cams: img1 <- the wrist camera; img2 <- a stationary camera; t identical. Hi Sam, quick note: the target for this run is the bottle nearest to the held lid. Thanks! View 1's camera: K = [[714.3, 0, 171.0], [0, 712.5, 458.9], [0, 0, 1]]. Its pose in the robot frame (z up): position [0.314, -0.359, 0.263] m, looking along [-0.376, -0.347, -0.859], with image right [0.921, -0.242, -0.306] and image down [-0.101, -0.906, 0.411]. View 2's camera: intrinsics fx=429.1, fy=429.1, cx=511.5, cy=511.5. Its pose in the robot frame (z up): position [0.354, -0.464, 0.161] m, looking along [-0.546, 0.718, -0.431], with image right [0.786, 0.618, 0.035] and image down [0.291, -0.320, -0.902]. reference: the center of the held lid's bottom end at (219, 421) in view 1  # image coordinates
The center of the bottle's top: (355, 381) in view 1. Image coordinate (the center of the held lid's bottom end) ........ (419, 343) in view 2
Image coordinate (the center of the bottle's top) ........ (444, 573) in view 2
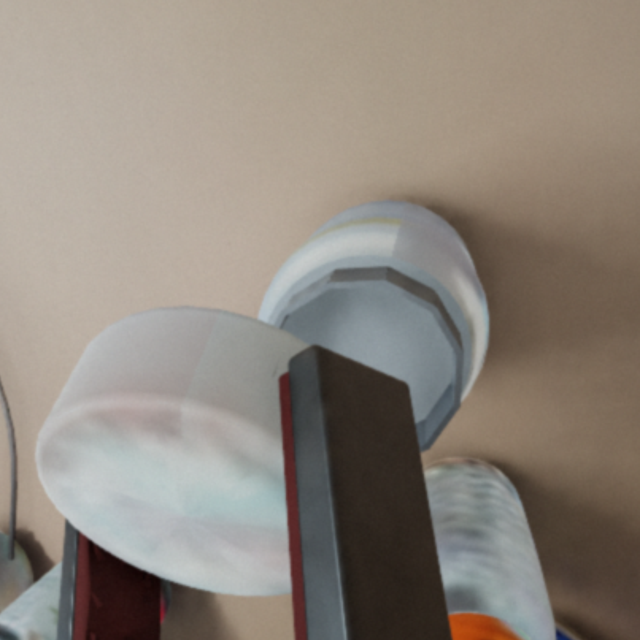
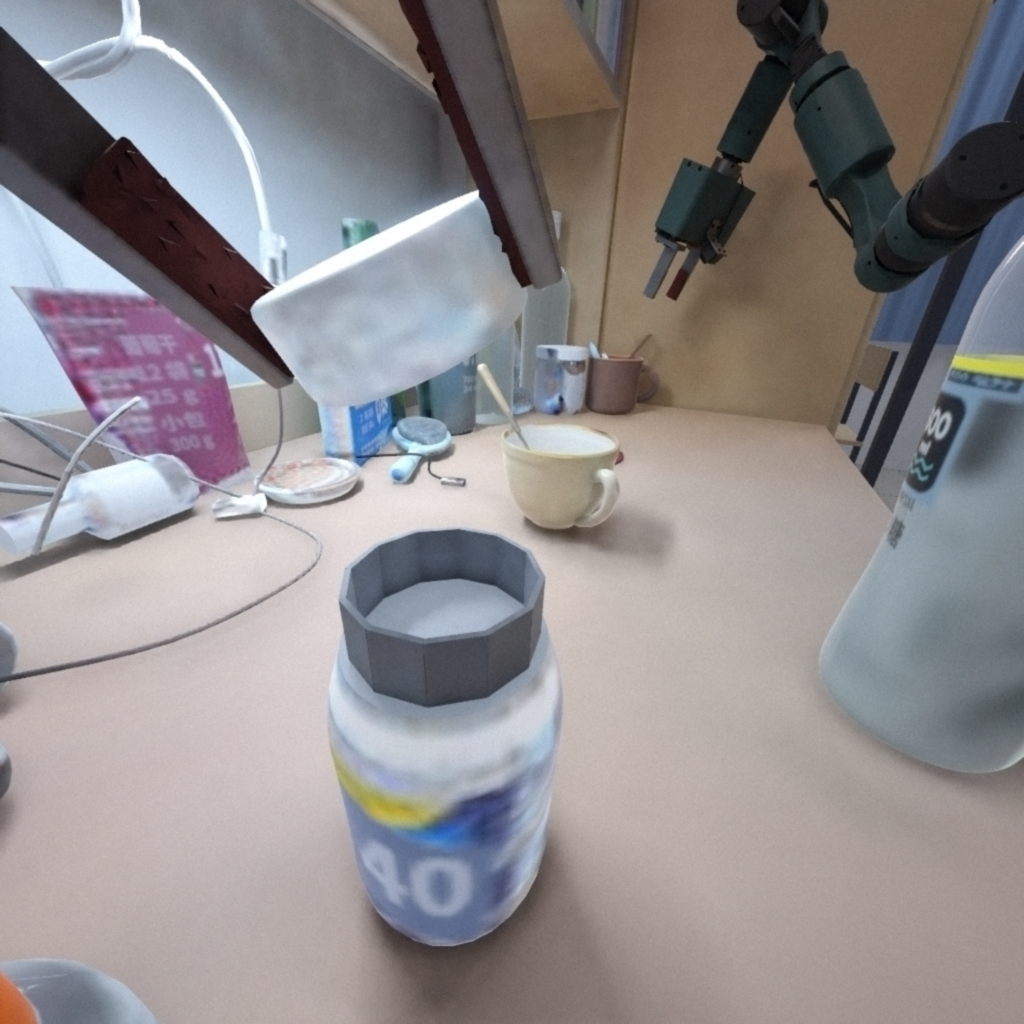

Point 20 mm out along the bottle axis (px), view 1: (347, 412)
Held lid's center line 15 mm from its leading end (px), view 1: (194, 490)
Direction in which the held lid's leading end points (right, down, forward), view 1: [0.30, -0.77, 0.56]
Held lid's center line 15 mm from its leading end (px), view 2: (382, 271)
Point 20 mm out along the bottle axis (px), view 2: (441, 491)
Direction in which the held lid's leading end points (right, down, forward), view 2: [0.35, 0.71, 0.61]
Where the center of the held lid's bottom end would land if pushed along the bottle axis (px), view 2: (429, 531)
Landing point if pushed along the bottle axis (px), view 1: (271, 346)

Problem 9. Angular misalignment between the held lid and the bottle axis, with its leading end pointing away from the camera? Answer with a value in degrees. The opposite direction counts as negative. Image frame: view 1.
-26

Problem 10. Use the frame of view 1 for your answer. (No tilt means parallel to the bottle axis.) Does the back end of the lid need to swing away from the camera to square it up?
No

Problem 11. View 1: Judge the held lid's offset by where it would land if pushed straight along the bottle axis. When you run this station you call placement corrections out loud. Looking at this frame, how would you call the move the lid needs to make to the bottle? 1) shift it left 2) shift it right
2

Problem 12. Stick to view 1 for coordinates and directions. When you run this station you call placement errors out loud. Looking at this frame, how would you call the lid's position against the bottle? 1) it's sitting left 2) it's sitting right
1

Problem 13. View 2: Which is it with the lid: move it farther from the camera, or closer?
Move it closer to the camera, 20.4 mm.

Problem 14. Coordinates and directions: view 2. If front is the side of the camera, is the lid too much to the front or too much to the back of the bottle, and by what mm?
Too much to the back, 20.4 mm.
